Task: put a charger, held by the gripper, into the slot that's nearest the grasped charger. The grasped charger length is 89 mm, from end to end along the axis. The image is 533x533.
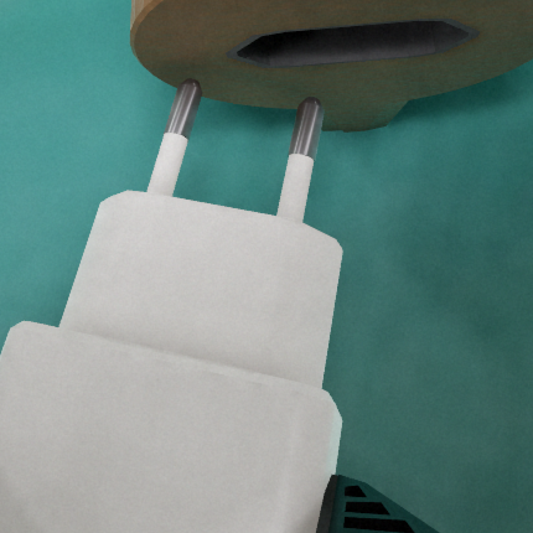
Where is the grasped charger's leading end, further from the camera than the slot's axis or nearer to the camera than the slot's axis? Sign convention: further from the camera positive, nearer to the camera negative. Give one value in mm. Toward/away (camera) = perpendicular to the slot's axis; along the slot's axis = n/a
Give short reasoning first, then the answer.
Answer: Leading end at (251,90), slot at (351,44)
Gap along the axis ≈ 5.1 mm
Pushed straight in, it lands at (250,57)
Its miss has a component of 6.4 px further from the camera
Scale that way ≈ 2.36 px/mm
Offset = 6.4 / 2.36 = 2.7 mm
=> 2.7
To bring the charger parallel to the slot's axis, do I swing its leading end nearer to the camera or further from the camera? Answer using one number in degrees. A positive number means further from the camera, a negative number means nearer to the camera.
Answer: -6
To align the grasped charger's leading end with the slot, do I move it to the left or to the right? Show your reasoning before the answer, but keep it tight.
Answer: Leading end at (251,90), slot at (351,44)
Gap along the axis ≈ 5.1 mm
Pushed straight in, it lands at (250,57)
Its miss has a component of 101.9 px to the left
Scale that way ≈ 6.62 px/mm
Offset = 101.9 / 6.62 = 15.4 mm
=> right
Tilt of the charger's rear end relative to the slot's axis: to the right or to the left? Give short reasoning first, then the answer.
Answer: Leading end at (251,90)
50 mm back along its center line: (152,495)
If it were straight, that would be at (267,503)
The difference has a component of 109.1 px to the left
At about 8.64 px/mm, that's 109.1 / 8.64 = 12.6 mm
Its rear end leans asin(12.6 / 50) = 15° that way, so its leading end points to the right
=> left
